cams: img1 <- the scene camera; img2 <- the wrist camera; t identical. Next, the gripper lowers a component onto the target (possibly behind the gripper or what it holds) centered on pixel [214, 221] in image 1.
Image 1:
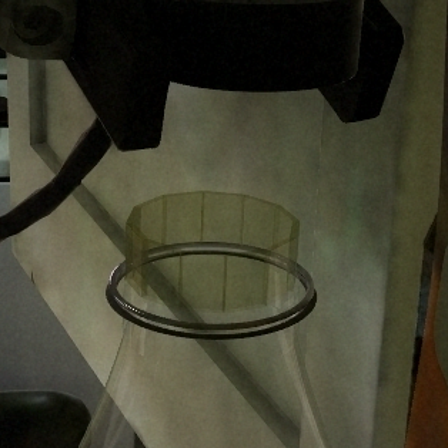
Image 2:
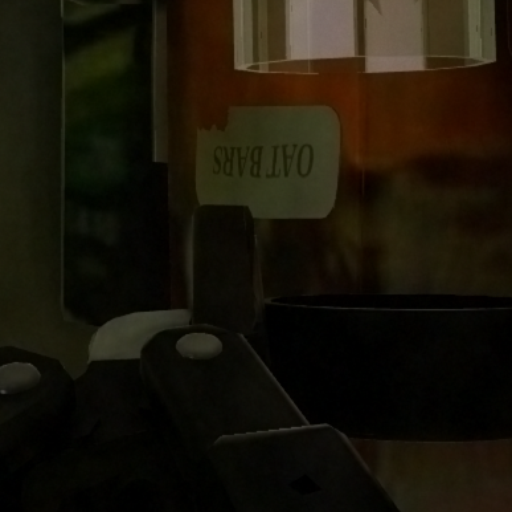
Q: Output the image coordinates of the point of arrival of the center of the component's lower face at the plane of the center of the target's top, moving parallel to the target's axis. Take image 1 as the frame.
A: (246, 222)
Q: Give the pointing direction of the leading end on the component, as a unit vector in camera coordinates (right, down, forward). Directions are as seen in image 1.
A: [-0.05, 0.93, 0.36]
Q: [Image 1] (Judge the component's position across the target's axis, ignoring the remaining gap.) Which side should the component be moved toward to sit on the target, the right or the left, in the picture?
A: left
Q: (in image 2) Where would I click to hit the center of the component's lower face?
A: (402, 298)
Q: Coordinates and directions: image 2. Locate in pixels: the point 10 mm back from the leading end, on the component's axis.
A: (405, 376)
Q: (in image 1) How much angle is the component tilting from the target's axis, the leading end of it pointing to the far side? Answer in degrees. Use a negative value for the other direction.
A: -3
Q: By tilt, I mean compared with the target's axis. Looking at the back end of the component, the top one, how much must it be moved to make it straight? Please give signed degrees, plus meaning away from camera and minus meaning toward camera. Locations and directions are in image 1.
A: -3°
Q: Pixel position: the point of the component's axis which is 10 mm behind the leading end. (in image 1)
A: (254, 14)
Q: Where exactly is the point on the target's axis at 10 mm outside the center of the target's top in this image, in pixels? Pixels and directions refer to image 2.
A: (362, 144)
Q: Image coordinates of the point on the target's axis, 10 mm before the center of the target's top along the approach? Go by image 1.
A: (215, 172)
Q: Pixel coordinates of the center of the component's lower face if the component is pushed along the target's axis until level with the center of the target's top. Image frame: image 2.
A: (400, 68)
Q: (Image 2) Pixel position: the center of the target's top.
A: (361, 67)
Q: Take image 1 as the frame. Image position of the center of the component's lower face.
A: (252, 69)
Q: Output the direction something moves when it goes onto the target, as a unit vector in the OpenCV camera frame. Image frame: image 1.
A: [-0.07, 0.91, 0.42]
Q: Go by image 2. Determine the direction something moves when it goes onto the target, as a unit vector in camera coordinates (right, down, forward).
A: [0.00, -1.00, 0.05]
